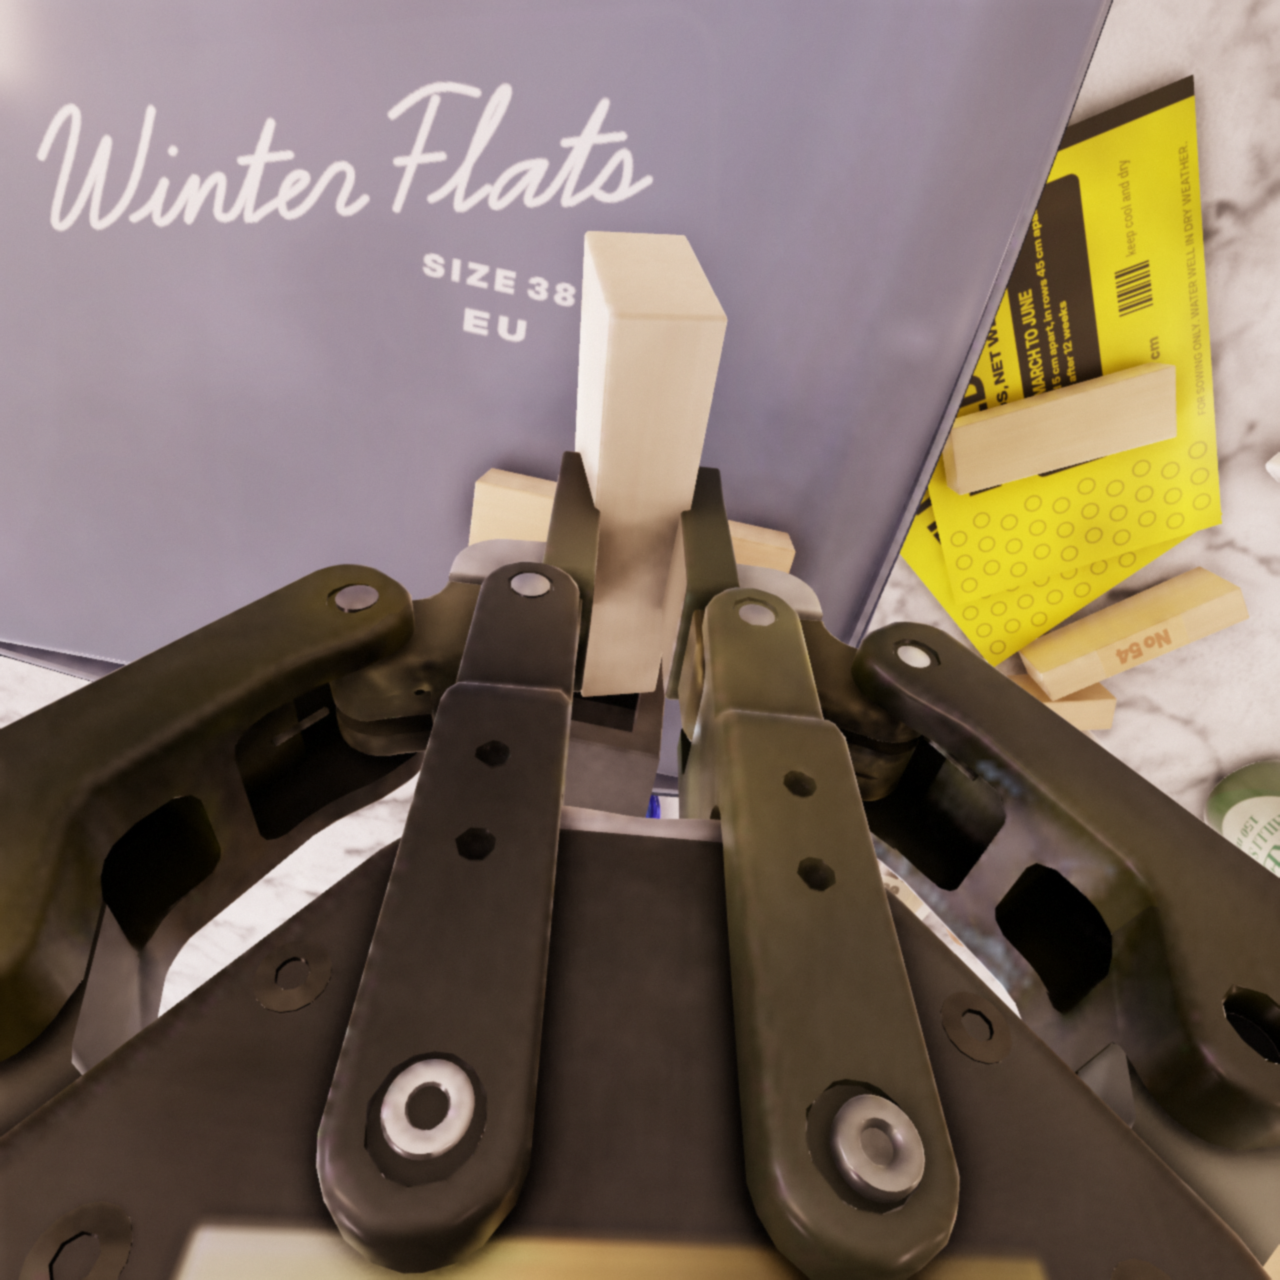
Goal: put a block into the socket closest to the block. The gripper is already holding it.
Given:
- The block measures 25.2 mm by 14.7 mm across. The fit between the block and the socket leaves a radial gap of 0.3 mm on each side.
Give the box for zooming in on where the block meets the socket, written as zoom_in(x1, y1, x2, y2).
zoom_in(220, 90, 920, 790)
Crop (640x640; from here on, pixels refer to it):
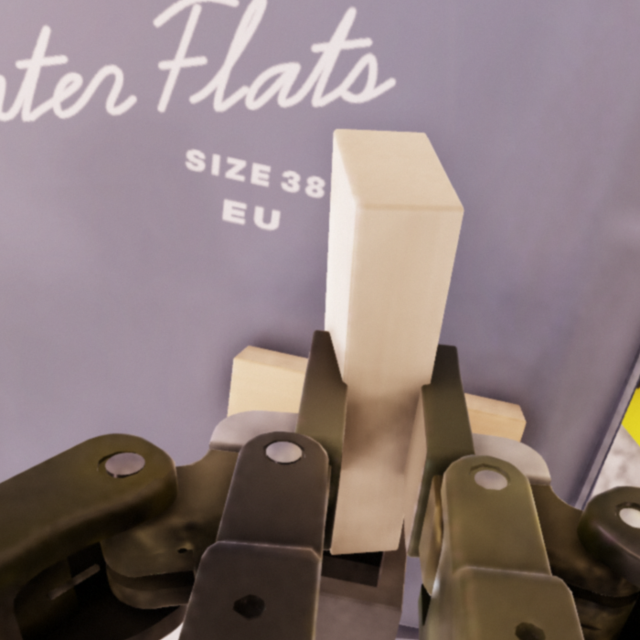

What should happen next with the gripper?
Tilt the block's back end 3 degrees right and 23 degrees farther from the camera, pivoting on its leading end. Twist it 17 degrees clockwise, as seen from its back end. Move the block 6.2 mm closer to the camera. Then slide it straight in.

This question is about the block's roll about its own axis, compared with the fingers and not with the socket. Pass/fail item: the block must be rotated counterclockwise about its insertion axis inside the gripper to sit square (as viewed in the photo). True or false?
False

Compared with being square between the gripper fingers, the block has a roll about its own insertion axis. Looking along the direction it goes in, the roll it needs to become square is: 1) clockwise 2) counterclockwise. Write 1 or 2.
1

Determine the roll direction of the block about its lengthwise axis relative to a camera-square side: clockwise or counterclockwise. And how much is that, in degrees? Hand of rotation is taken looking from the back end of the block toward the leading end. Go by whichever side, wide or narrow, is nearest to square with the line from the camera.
Counterclockwise, 13 degrees

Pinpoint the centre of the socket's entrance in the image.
x=350, y=549

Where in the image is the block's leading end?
x=356, y=509

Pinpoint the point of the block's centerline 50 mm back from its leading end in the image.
x=377, y=317

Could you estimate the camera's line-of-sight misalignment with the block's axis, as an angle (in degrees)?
41 degrees

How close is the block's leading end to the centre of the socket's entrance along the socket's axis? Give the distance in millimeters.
7.2 mm

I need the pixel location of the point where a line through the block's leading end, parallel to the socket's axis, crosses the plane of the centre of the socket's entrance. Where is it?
x=350, y=536
